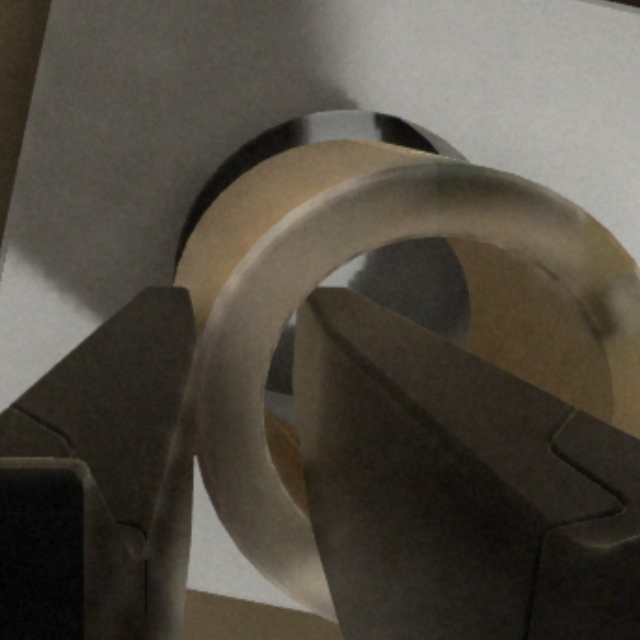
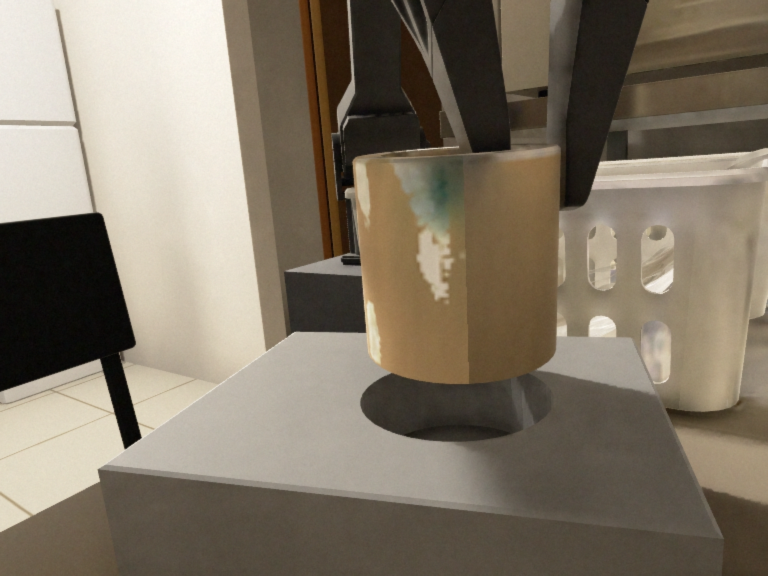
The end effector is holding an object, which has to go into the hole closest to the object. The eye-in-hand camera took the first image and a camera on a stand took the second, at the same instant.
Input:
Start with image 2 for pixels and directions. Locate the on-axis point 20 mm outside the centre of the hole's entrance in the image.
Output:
(450, 306)

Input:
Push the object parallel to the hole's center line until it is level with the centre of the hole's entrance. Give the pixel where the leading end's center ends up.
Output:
(462, 391)

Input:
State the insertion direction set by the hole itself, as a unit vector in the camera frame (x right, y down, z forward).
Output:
[0.07, 0.97, 0.22]

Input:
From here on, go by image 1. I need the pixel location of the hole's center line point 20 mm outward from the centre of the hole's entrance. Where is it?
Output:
(378, 322)

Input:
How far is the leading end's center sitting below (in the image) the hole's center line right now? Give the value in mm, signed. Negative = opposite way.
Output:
1

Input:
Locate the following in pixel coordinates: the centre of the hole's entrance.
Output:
(343, 279)

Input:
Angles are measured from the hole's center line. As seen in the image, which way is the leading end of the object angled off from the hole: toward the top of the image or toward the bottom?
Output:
bottom

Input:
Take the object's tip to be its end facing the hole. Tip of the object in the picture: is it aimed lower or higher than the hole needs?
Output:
lower

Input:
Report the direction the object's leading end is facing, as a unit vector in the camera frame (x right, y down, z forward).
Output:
[-0.01, -0.11, 0.99]

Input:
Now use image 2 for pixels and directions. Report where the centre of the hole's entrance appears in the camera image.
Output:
(454, 394)

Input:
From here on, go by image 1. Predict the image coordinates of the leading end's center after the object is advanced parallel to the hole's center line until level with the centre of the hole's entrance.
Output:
(328, 291)

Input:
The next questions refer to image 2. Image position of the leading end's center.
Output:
(459, 342)

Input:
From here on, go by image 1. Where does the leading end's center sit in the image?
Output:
(346, 315)

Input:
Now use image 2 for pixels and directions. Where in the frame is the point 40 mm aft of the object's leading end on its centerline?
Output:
(453, 152)

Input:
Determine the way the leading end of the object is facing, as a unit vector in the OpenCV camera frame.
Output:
[0.07, 0.96, 0.28]
